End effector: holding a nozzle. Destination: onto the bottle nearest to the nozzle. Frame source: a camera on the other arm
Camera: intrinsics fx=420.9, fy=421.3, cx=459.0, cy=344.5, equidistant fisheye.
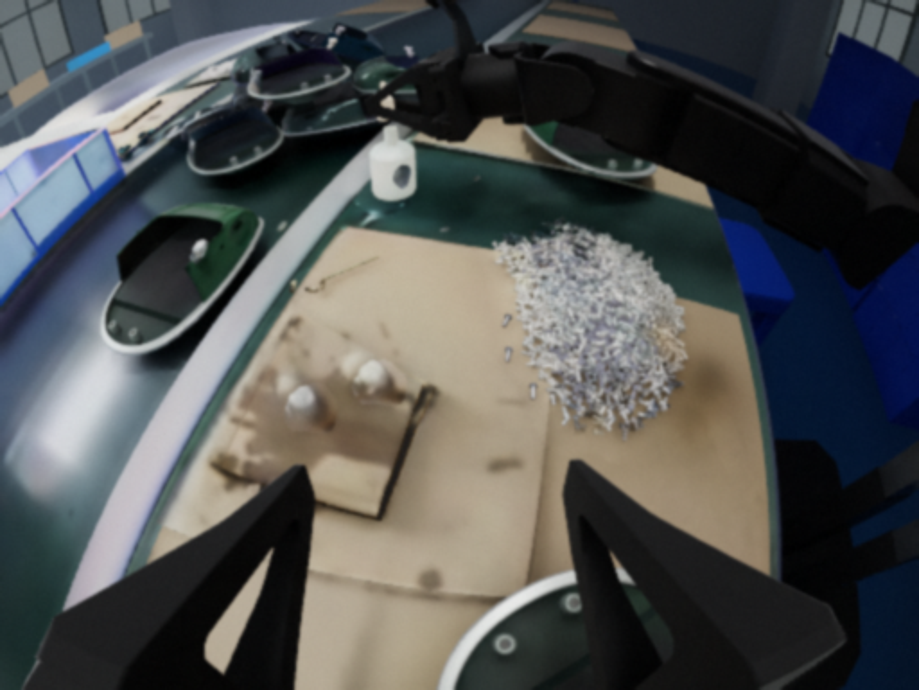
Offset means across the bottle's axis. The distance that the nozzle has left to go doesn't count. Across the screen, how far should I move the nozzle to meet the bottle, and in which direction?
2.8 mm to the right

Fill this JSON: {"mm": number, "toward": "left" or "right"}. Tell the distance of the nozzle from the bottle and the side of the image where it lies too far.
{"mm": 2.8, "toward": "left"}

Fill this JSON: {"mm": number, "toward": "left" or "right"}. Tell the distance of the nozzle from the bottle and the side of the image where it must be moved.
{"mm": 2.8, "toward": "right"}
